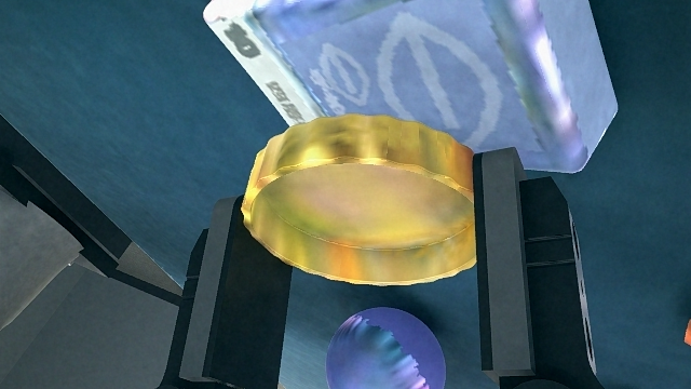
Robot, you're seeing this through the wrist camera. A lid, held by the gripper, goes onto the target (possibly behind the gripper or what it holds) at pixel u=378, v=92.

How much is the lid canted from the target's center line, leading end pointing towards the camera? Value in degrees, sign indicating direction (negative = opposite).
-8
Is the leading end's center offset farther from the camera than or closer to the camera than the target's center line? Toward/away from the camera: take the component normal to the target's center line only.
Farther
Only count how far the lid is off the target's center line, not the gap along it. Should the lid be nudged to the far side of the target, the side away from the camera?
No
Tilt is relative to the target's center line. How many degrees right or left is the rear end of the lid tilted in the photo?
18° right.
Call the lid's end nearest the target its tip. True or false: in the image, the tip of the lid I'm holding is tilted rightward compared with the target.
False
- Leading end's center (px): [370, 190]
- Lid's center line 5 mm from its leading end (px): [368, 211]
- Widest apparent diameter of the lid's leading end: 241 px
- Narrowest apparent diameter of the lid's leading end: 133 px
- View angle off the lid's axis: 57°
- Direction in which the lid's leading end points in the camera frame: [0.11, -0.84, 0.54]
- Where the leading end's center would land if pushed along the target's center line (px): [406, 123]
